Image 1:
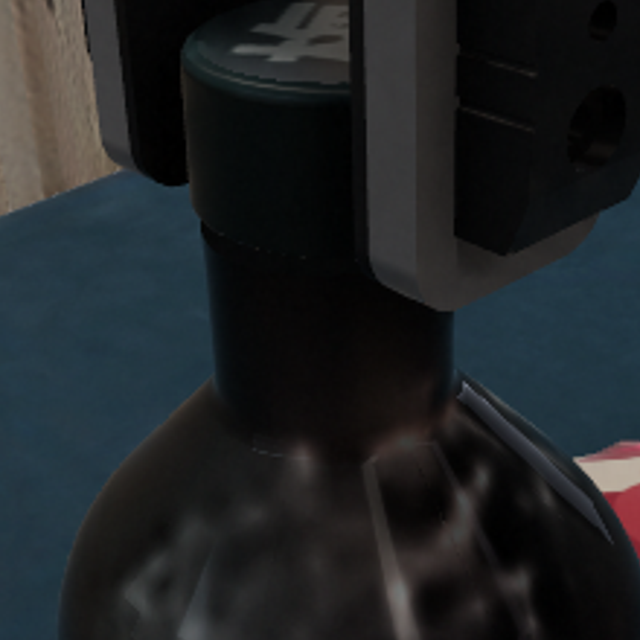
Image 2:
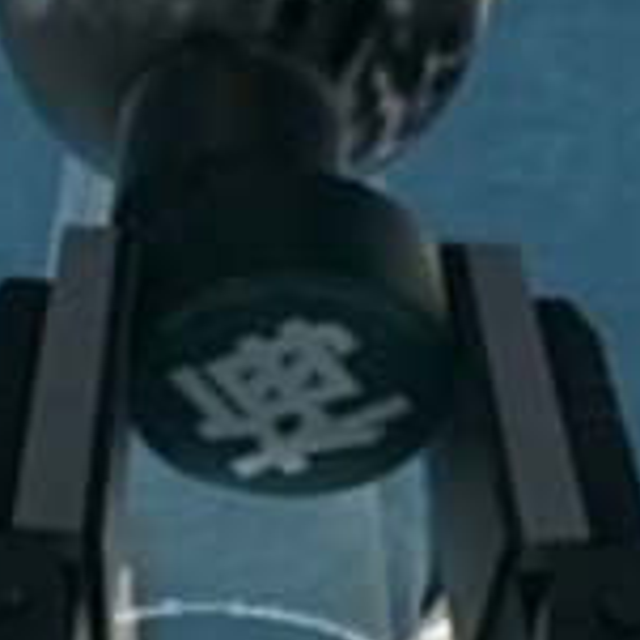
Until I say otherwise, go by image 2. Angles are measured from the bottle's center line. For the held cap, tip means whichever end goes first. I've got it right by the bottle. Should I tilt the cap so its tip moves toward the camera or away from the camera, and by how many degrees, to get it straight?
Tip toward the camera, 2°
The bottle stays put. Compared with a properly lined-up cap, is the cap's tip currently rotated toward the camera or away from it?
The tip is rotated 2° away from the camera.
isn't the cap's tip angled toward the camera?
no
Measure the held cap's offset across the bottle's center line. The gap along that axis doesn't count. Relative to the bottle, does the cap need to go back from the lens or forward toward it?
Forward toward the lens, 1 mm.
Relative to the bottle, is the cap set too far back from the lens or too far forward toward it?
Too far back from the lens, 1 mm.
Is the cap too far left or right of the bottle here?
right
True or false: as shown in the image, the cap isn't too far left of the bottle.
True
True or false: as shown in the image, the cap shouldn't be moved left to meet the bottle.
False
